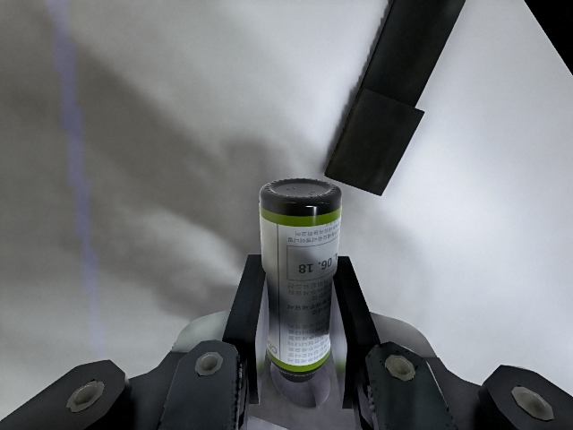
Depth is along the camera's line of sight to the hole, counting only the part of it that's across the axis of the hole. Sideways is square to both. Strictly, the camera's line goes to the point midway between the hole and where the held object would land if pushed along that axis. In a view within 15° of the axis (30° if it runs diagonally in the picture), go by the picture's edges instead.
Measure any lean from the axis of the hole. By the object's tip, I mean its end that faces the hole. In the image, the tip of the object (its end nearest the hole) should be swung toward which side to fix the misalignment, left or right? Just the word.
left

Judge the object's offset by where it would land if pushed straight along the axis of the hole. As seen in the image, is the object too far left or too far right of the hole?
Too far left

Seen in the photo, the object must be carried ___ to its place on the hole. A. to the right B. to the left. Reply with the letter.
A
